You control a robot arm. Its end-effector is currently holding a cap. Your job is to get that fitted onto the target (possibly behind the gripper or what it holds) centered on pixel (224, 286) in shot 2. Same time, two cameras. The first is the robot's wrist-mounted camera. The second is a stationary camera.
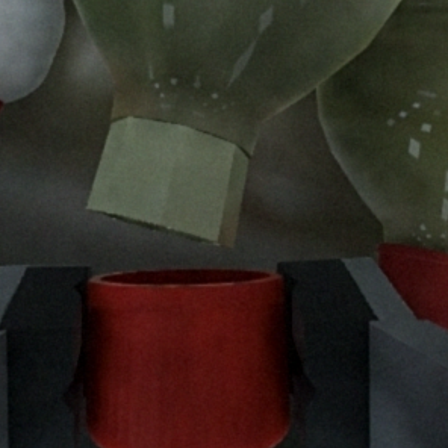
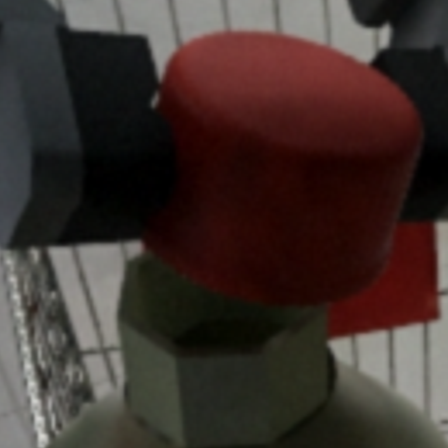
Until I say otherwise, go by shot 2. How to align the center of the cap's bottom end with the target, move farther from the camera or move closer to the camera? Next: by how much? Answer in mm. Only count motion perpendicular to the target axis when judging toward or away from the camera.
Closer, 4.1 mm

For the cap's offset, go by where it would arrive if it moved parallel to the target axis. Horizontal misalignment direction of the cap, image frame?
right

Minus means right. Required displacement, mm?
4.9 mm

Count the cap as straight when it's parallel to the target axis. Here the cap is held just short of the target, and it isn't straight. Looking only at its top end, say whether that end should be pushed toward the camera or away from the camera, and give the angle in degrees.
Toward the camera, 2.0°

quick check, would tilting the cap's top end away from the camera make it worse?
yes

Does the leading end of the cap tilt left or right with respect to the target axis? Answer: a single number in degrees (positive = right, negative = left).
-15.2

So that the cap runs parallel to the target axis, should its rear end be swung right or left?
Left
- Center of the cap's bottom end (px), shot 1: (185, 275)
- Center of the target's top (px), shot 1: (157, 228)
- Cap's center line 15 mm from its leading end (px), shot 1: (187, 393)
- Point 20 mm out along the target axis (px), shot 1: (123, 371)
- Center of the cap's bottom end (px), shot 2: (263, 225)
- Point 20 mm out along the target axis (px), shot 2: (213, 144)
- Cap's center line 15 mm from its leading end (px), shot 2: (293, 118)
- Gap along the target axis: 5.6 mm
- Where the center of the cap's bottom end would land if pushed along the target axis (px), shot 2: (265, 261)
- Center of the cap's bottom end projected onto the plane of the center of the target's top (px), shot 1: (193, 237)

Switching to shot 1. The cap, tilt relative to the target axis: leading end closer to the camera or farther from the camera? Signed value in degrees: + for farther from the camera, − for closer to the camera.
-3.4

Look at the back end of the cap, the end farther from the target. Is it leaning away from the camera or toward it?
Away

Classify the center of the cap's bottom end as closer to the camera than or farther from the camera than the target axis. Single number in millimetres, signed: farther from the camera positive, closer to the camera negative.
-2.2

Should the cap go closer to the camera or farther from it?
Farther
